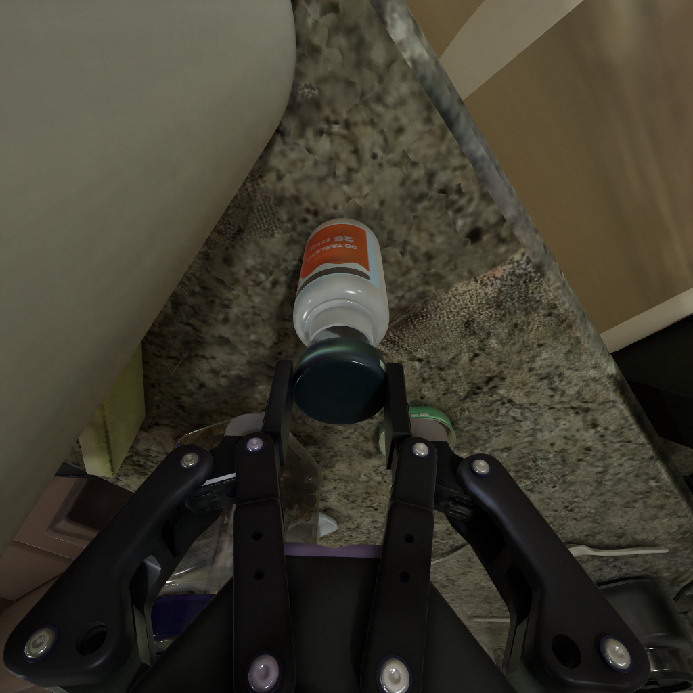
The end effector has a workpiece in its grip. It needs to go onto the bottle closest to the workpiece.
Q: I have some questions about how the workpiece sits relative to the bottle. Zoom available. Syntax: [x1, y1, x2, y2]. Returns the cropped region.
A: [250, 290, 400, 440]
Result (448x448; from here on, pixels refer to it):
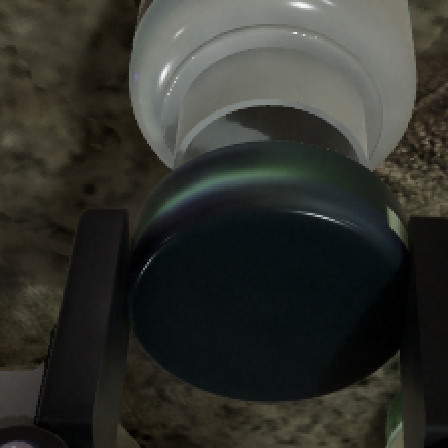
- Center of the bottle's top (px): [270, 179]
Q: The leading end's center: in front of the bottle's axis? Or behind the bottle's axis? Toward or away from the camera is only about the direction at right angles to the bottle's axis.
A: In front
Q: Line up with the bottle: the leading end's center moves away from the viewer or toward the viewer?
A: Away
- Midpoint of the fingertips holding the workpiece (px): [271, 257]
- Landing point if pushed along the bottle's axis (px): [273, 161]
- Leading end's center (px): [271, 246]
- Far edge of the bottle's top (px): [269, 251]
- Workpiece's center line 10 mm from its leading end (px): [272, 296]
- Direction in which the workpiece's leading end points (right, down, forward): [-0.01, -0.64, 0.76]
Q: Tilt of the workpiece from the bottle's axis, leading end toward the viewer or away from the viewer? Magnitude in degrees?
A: Toward, 1°
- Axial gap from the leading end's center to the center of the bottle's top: 19.4 mm
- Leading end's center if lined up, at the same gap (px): [268, 264]
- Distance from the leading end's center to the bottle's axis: 3.7 mm
